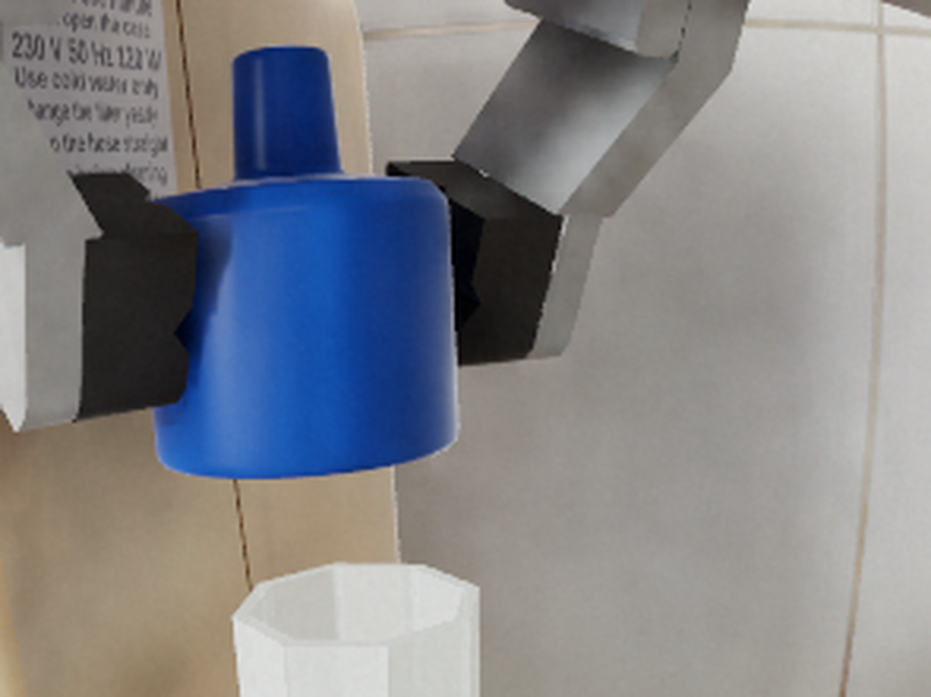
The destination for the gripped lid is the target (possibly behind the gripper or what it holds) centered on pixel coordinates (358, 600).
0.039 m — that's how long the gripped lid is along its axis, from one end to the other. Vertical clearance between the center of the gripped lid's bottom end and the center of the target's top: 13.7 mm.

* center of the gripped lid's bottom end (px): [308, 447]
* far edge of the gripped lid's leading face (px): [308, 421]
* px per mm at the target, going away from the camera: 3.7
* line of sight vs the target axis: 70 degrees
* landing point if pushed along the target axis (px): [317, 580]
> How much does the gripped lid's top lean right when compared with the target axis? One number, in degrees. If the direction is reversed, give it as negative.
-1
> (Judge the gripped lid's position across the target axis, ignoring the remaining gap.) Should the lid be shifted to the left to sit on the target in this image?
No
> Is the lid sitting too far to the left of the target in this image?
Yes
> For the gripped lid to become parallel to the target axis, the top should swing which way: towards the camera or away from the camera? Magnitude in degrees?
1 degree towards
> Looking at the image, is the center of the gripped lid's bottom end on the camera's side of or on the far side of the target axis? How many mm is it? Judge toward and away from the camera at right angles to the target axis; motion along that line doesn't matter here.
6.7 mm to the far side
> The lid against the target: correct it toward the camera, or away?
toward the camera
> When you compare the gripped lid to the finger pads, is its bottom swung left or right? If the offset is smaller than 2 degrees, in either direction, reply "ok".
ok
